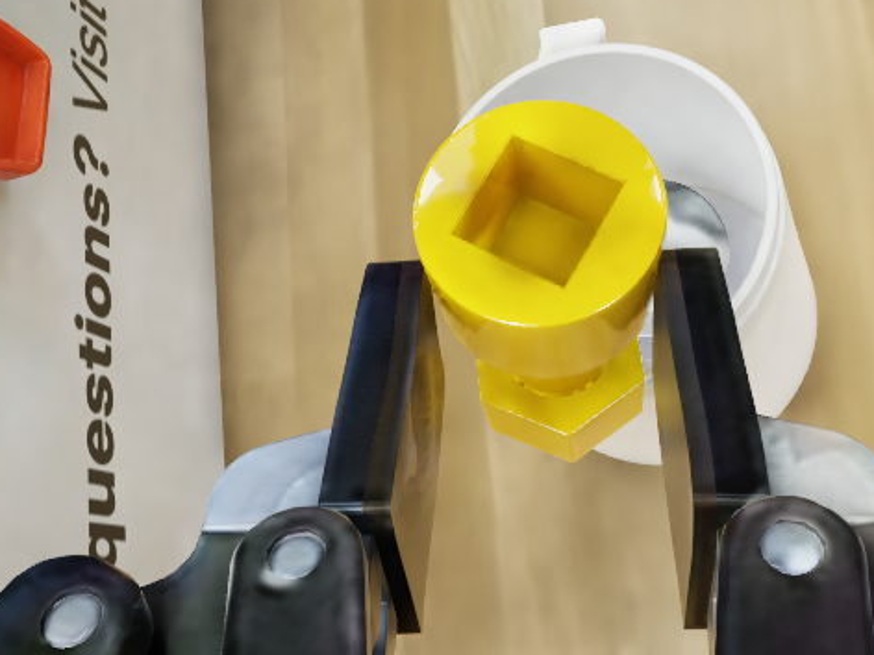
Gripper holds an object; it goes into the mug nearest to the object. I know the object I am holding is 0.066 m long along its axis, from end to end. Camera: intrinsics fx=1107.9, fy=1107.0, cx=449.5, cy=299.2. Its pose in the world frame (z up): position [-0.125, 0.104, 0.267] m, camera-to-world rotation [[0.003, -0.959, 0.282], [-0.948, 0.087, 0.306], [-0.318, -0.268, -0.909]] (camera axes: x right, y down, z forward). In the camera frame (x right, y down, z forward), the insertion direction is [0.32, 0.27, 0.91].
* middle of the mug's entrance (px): (592, 205)
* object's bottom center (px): (561, 380)
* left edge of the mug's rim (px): (433, 224)
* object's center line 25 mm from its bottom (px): (555, 331)
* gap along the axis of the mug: 3.8 mm
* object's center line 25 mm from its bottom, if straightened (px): (523, 346)
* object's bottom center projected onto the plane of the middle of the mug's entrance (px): (566, 384)
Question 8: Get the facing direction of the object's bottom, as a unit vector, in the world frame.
[-0.08, 0.19, -0.98]
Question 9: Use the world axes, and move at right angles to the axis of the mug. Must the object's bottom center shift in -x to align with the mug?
no
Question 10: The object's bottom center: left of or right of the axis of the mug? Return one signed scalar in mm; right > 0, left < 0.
-5.6
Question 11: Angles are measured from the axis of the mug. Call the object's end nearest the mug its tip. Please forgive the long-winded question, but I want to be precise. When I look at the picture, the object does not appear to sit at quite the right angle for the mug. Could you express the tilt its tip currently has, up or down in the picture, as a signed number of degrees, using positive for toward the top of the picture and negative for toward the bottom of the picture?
-5°
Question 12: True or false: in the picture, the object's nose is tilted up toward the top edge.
False
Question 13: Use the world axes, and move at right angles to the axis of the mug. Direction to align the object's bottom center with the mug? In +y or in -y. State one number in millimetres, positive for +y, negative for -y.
-5.5
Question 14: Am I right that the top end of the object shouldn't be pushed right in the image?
Yes
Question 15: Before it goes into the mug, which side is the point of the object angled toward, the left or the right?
It's angled toward the left.
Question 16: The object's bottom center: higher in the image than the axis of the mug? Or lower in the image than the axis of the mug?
lower
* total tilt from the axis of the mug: 12°
